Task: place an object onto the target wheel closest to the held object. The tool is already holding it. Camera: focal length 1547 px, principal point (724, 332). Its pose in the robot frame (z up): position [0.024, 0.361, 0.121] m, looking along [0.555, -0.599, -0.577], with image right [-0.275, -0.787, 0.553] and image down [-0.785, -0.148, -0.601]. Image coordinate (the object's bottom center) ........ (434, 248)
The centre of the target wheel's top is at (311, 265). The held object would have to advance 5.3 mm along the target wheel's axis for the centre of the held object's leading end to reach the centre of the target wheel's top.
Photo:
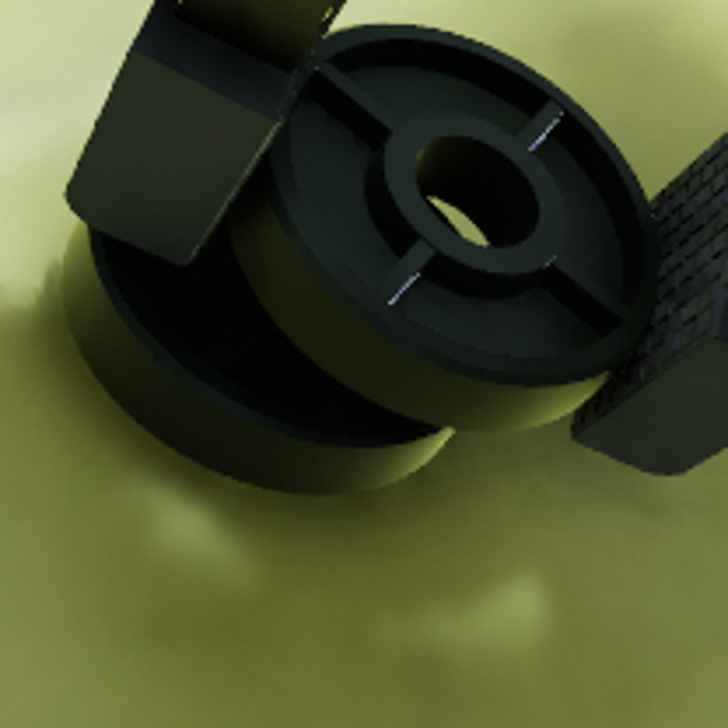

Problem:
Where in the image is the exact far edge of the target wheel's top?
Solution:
(388, 158)

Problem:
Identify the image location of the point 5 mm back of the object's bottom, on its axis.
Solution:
(469, 201)

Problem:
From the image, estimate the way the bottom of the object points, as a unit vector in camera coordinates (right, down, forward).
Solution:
[-0.55, 0.53, 0.64]

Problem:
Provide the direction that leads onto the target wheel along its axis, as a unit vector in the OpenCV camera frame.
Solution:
[-0.55, 0.60, 0.58]

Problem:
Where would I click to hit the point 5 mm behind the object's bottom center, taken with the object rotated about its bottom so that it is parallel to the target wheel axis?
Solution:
(470, 196)

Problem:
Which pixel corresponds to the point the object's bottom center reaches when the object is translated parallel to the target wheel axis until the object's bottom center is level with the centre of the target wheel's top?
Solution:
(397, 300)

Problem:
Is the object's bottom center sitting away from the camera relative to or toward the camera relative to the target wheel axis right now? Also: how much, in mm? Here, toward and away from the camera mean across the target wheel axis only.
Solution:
Away, 2 mm

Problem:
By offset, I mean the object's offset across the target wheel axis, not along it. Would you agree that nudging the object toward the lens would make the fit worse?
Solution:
No

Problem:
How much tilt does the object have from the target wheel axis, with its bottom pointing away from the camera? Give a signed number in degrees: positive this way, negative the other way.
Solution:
5

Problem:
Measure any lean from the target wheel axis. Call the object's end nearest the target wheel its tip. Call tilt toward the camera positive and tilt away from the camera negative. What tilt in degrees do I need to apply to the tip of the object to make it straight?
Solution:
+5°

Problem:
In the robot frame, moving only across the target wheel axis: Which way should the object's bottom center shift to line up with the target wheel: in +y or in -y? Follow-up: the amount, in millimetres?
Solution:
+y, 6 mm

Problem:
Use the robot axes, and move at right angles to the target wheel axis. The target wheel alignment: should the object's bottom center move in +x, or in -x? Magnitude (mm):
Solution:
+x, 2 mm

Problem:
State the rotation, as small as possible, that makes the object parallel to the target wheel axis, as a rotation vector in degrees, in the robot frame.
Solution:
[2, 5, 0]

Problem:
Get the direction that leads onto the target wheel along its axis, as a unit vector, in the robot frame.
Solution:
[0.00, 0.00, -1.00]
